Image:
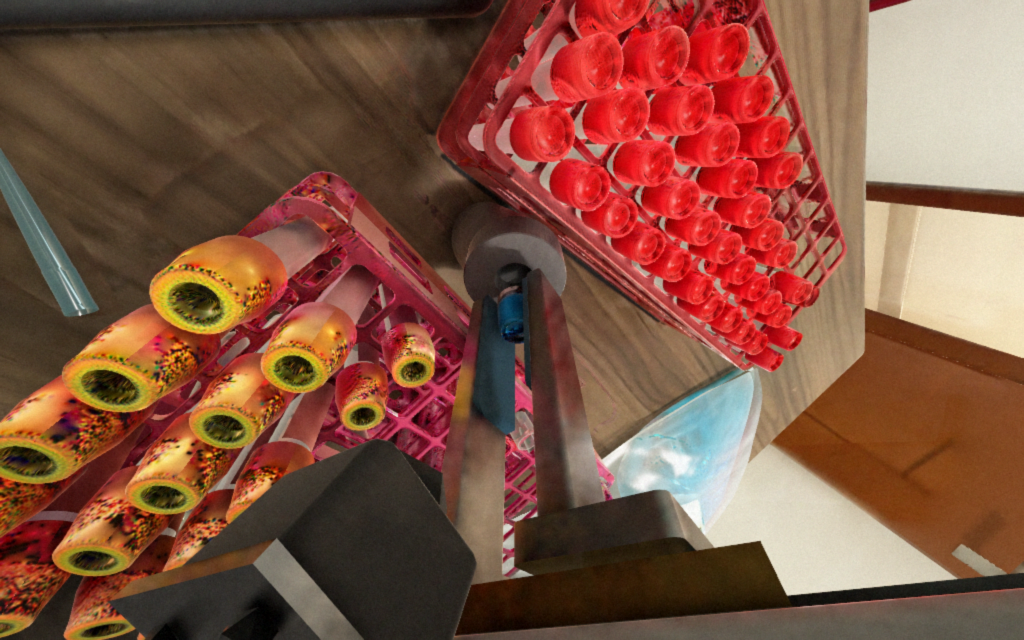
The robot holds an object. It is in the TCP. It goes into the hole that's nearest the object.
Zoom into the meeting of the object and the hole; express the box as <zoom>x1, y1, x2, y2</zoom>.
<zoom>460, 240, 570, 350</zoom>
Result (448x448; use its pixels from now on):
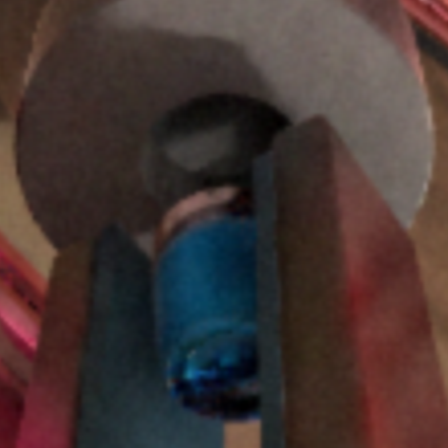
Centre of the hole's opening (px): (223,165)
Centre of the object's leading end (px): (231,246)
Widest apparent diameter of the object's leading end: 158 px
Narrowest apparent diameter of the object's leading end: 120 px
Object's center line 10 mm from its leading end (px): (235,312)
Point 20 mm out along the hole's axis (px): (224,280)
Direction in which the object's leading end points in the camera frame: [-0.03, -0.69, 0.72]
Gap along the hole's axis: 12.1 mm
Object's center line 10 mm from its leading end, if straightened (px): (232,309)
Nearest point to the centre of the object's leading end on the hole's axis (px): (224,232)
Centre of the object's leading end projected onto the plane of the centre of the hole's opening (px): (230,179)
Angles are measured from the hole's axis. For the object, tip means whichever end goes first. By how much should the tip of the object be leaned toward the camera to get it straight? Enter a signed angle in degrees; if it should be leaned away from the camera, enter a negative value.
-3°
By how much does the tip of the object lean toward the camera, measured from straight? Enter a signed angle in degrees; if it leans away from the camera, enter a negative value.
3°
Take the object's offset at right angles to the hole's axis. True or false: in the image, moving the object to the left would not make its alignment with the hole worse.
True
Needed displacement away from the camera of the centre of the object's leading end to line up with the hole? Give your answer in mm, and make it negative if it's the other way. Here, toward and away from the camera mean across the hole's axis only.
-1.9
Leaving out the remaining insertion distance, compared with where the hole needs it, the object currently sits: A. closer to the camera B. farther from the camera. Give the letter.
B
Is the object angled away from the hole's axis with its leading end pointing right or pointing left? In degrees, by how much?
Left, 2°
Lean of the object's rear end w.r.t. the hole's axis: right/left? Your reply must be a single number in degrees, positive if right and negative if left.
2
